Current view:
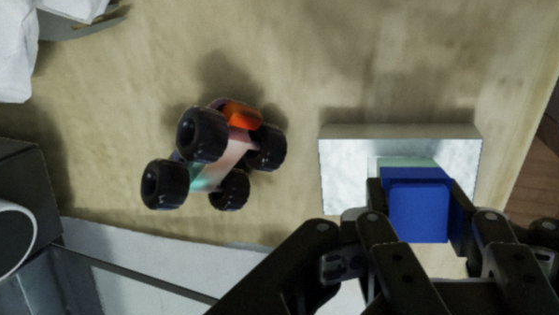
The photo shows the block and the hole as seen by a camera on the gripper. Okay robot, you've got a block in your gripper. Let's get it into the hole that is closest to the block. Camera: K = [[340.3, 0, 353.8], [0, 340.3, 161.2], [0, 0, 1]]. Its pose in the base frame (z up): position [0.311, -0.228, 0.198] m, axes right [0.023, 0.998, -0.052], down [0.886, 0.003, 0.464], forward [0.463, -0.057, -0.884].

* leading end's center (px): (403, 184)
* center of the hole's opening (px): (395, 181)
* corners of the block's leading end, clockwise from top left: (376, 157), (432, 157), (429, 210), (376, 210)
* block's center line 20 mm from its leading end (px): (409, 196)
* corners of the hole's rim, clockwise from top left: (367, 156), (425, 156), (421, 204), (367, 203)
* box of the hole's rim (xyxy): [367, 156, 425, 204]
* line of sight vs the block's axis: 19°
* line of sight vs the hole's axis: 31°
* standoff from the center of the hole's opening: 7.5 mm
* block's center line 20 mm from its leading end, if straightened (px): (406, 204)
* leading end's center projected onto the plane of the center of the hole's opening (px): (402, 177)
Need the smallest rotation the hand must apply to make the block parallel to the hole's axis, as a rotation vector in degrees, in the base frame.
[4, 14, 0]
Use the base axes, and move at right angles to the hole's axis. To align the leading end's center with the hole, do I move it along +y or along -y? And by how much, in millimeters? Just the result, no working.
4.5 mm -y
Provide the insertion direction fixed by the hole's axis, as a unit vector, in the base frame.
[0.00, 0.00, -1.00]
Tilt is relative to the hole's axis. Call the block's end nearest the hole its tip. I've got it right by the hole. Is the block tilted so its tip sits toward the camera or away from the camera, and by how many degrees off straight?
Tip away from the camera, 13°
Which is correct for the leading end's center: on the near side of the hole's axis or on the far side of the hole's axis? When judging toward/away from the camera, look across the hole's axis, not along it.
near side
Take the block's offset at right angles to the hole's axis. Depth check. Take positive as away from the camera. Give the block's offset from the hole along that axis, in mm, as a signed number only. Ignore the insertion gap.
-1.6
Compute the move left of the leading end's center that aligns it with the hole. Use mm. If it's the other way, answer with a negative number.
+4.8
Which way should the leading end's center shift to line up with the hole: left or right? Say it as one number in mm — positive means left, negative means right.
+4.8
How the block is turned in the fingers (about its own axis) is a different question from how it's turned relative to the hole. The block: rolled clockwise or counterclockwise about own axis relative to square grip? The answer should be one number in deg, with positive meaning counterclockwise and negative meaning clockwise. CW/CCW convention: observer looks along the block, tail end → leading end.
0
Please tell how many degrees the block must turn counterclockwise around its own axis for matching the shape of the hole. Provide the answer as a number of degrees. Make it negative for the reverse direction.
+1
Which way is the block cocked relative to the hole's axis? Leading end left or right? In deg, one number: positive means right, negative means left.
-6
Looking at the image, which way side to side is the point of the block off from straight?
Left
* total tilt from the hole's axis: 15°
